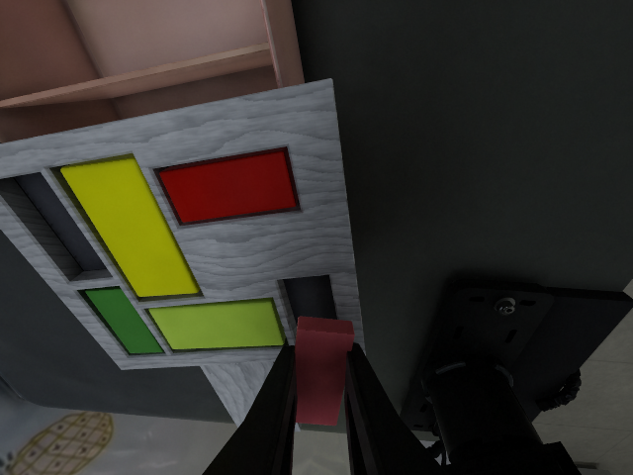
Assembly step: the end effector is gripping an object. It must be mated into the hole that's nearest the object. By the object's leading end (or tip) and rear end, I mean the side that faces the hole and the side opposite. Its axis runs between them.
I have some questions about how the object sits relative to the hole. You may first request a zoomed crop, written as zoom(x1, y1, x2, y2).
zoom(220, 240, 410, 430)
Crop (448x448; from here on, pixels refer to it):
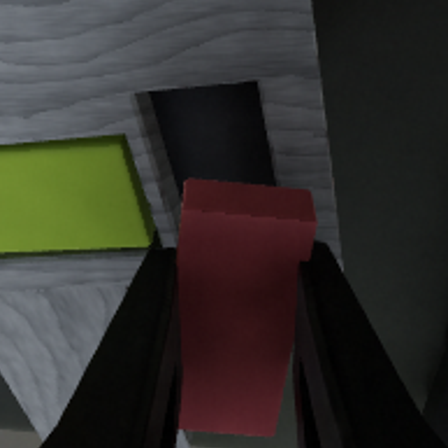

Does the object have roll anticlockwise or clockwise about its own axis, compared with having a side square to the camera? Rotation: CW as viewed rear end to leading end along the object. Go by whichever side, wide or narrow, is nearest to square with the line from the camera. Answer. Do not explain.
Clockwise

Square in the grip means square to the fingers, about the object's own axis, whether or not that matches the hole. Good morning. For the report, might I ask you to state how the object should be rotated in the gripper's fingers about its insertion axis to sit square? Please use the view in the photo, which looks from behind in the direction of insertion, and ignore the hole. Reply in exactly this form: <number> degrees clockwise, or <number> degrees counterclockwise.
7 degrees counterclockwise

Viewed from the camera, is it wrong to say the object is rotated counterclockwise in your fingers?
Yes

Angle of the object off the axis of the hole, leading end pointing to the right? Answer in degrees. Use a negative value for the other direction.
-3

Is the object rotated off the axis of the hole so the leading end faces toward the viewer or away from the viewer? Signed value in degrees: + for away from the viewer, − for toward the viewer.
11

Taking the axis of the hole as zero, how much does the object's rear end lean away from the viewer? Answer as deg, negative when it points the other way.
-11

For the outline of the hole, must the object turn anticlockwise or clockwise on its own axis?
Anticlockwise

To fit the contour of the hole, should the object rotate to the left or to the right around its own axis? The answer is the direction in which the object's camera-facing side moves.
Left

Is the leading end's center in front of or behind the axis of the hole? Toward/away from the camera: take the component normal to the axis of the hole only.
Behind

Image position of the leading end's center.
[231, 293]

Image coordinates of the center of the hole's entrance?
[218, 185]

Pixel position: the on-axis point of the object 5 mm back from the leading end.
[232, 319]

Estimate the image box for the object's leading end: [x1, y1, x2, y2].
[161, 175, 312, 395]

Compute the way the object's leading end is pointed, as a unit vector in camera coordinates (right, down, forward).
[0.00, -0.34, 0.94]

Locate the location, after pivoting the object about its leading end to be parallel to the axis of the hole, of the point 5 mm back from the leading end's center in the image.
[230, 323]

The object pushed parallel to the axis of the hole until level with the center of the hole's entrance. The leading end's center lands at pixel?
[237, 196]

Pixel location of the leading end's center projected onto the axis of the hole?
[208, 281]
